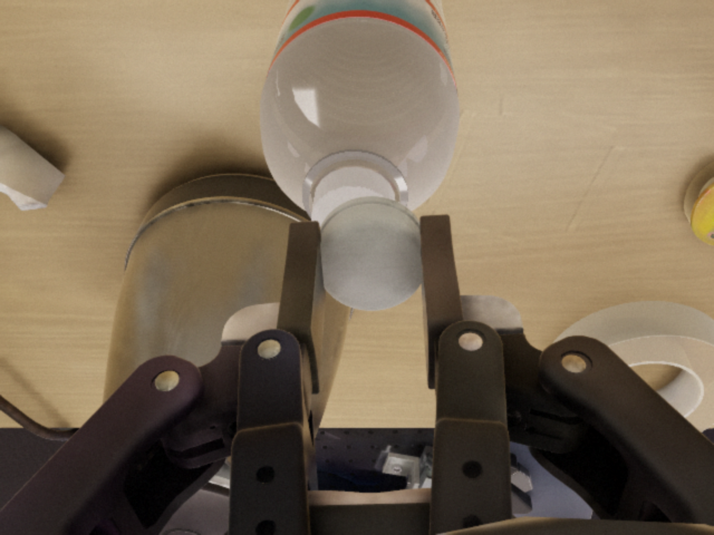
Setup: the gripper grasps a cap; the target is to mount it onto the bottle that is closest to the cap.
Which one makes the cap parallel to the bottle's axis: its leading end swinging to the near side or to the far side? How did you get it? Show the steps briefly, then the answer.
Leading end at (371, 244)
10 mm back along its center line: (371, 265)
If it were straight, that would be at (370, 270)
The difference has a component of 4.8 px to the near side
At about 3.03 px/mm, that's 4.8 / 3.03 = 1.6 mm
Its rear end leans asin(1.6 / 10) = 9° that way, so its leading end points to the far side
=> Near side
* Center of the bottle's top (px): (353, 221)
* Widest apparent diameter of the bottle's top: 84 px
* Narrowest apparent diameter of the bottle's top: 66 px
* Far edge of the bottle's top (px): (352, 253)
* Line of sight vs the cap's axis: 30 degrees
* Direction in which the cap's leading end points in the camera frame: [0.02, -0.54, 0.84]
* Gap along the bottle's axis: 5.8 mm
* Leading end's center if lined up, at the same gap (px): (352, 235)
